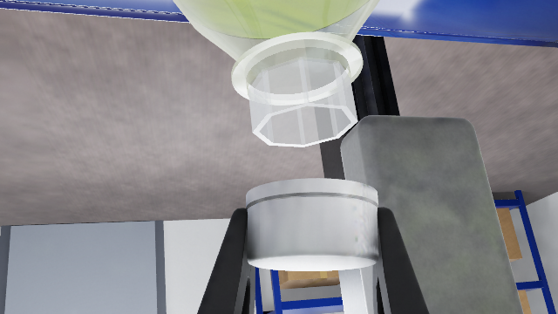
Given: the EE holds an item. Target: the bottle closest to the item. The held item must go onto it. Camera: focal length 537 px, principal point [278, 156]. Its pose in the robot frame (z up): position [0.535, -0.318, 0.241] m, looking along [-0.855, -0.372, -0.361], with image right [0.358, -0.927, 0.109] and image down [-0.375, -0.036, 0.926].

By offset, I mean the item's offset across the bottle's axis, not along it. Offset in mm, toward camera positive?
-7.5 mm
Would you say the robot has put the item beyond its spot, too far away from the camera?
Yes
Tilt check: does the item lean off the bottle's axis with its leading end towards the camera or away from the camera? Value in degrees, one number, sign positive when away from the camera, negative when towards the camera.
-2
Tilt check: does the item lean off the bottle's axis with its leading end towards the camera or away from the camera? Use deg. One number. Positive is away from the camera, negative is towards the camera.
-2
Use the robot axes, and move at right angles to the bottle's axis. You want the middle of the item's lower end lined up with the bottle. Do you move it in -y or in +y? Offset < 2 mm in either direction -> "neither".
+y
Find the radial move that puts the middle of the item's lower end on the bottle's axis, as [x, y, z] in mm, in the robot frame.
[7.0, 2.8, 0.0]
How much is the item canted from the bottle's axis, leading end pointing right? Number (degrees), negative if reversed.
+6
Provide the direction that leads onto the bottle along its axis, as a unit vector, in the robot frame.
[0.00, 0.00, -1.00]
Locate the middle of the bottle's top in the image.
[304, 126]
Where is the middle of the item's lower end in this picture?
[311, 196]
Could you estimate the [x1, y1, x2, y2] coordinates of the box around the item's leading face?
[246, 178, 377, 210]
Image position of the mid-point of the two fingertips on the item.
[312, 214]
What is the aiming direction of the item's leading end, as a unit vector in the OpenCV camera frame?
[0.00, -0.95, 0.31]
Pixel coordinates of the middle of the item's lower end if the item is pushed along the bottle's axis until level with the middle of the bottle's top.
[303, 139]
